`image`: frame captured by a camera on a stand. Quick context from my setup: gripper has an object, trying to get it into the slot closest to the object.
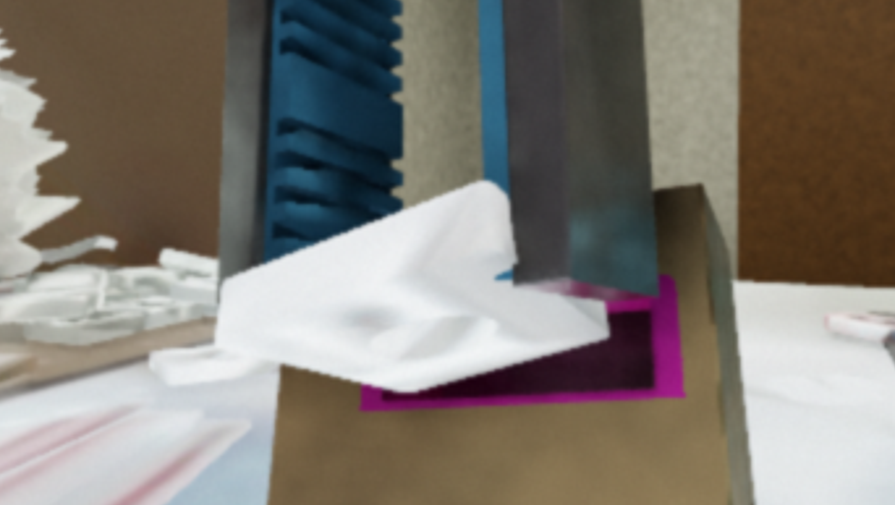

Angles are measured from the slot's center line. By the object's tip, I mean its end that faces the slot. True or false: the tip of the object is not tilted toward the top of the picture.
True
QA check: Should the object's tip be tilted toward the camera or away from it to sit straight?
The tip should be tilted 10.0° away from the camera.
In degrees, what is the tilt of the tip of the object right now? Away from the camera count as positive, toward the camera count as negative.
-10.0°
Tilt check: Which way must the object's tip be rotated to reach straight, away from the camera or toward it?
The tip must be rotated 10.0° away from the camera.
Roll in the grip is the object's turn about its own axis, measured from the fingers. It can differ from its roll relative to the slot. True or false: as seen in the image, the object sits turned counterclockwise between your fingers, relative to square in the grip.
True
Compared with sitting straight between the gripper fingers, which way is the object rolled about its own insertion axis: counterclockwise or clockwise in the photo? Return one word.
counterclockwise
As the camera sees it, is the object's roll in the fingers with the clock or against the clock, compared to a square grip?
against the clock
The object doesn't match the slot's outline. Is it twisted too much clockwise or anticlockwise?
anticlockwise
